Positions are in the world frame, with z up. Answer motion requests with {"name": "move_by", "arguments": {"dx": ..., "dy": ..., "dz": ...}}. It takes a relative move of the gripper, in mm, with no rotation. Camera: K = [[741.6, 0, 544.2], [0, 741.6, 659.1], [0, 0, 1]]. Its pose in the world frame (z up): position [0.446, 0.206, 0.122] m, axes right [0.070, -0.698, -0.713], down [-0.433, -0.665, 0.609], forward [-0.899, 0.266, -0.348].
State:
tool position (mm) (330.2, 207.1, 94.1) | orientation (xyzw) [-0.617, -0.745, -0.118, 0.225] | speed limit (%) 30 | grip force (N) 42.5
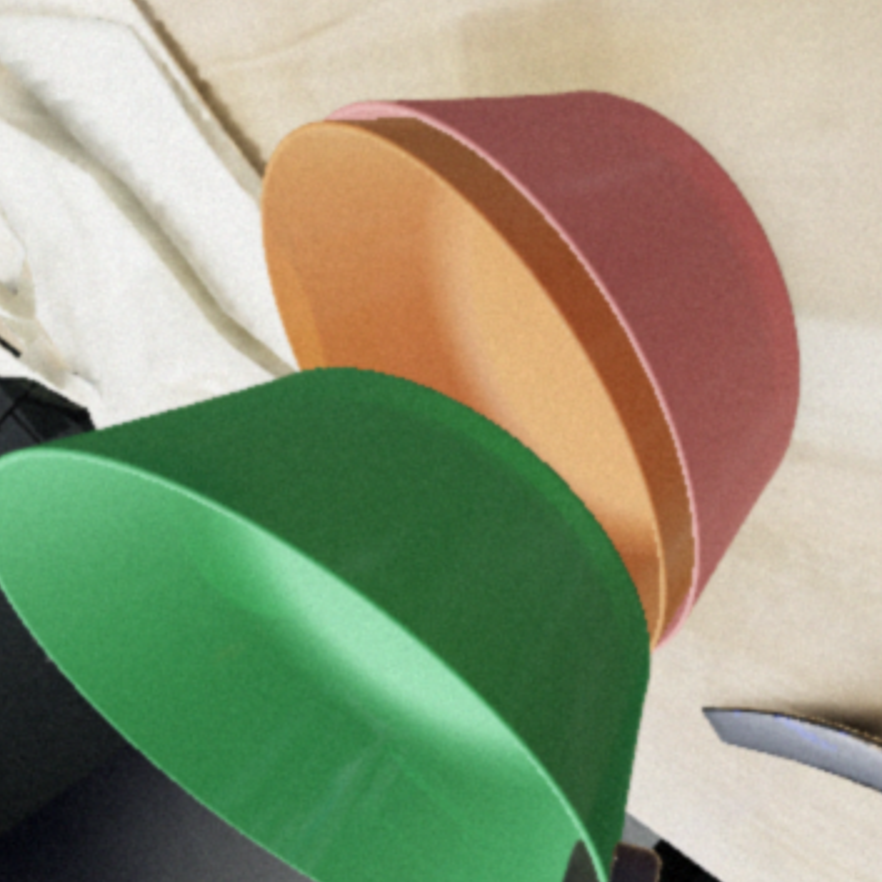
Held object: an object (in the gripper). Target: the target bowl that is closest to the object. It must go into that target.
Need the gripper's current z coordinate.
94.1 mm
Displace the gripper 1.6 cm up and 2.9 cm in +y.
{"name": "move_by", "arguments": {"dx": 0.0, "dy": 29.0, "dz": 16.0}}
